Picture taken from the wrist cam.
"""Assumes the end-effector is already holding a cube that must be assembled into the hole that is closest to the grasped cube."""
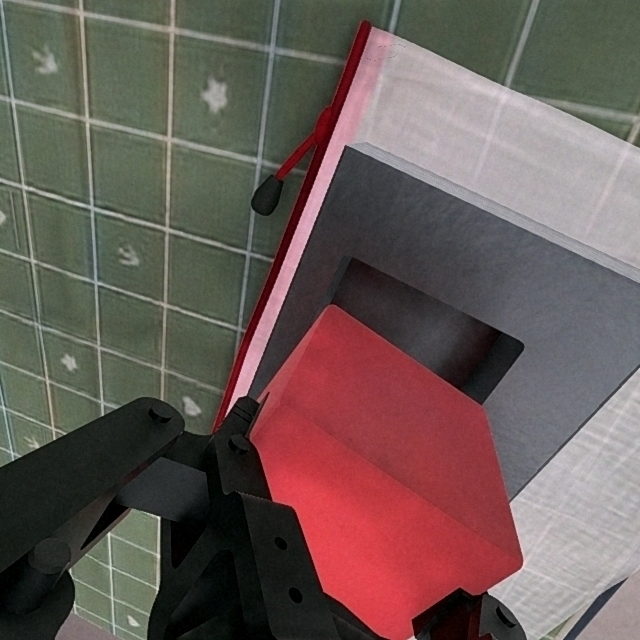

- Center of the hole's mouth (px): [390, 371]
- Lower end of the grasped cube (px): [356, 413]
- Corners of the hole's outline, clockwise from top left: [343, 252], [528, 344], [430, 472], [281, 392]
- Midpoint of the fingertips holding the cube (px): [343, 475]
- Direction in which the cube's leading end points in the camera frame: [0.20, -0.40, 0.90]
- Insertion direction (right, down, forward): [0.29, -0.39, 0.87]
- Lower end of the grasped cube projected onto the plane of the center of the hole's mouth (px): [365, 390]

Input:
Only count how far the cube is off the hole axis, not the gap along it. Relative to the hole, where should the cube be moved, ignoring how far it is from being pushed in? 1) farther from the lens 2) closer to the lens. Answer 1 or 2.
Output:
2

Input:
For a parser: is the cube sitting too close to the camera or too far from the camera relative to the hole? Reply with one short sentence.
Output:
It is too far from the camera.

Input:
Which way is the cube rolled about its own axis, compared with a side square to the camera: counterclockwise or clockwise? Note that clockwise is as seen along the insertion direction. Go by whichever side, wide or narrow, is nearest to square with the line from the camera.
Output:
Clockwise

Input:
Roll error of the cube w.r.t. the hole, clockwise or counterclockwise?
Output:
Clockwise
